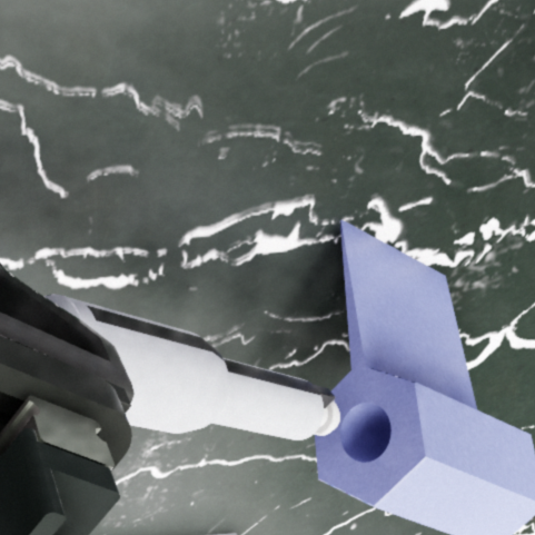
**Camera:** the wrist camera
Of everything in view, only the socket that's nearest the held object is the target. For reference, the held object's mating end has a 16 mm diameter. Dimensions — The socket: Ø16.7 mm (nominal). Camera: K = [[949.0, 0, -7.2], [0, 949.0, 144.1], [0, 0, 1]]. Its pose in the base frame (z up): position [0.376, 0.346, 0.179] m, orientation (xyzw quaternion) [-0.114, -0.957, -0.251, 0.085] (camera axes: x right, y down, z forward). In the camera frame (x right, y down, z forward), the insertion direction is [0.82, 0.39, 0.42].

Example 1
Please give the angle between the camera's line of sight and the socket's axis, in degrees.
40
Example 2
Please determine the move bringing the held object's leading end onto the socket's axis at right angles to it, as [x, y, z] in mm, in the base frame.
[0.0, 0.0, 0.2]
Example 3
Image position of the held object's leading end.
(328, 416)
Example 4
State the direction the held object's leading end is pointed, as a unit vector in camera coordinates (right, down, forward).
[0.77, 0.30, 0.56]
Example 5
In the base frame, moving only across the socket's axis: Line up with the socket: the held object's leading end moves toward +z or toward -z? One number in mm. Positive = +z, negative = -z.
+0.2
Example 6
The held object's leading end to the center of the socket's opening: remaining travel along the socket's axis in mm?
15.4 mm
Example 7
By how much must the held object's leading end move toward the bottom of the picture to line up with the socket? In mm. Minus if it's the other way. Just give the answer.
+0.1
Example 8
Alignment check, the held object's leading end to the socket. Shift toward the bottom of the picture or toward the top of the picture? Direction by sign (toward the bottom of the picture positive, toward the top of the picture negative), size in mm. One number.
+0.1
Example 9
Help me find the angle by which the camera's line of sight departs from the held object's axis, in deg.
33
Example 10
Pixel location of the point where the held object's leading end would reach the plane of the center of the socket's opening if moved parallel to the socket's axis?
(364, 431)
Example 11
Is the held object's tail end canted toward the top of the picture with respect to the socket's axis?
no
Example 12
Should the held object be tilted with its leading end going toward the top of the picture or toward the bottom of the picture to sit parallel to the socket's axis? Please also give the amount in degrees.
5° down
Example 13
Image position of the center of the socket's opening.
(365, 432)
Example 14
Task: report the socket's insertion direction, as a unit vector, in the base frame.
[-0.73, 0.69, 0.00]
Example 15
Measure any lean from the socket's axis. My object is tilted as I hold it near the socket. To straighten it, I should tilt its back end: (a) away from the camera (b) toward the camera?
a
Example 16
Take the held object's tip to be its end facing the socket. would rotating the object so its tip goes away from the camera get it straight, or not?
no
